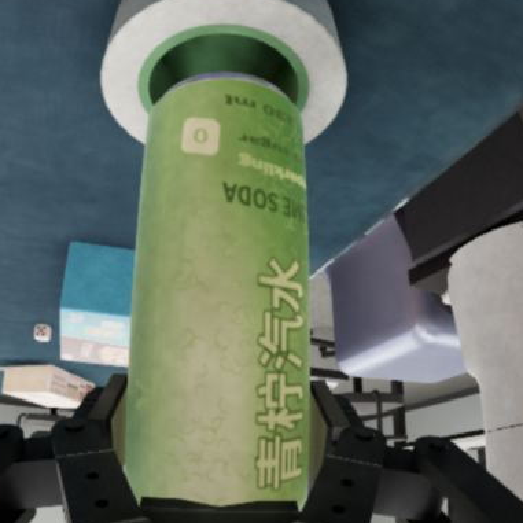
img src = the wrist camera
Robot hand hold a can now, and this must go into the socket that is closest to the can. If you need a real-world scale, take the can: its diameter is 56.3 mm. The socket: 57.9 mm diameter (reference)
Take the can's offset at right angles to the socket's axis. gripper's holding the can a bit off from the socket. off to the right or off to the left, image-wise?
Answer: to the right

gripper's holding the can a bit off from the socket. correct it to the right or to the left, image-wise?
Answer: to the left

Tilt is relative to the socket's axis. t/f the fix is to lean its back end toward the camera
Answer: true
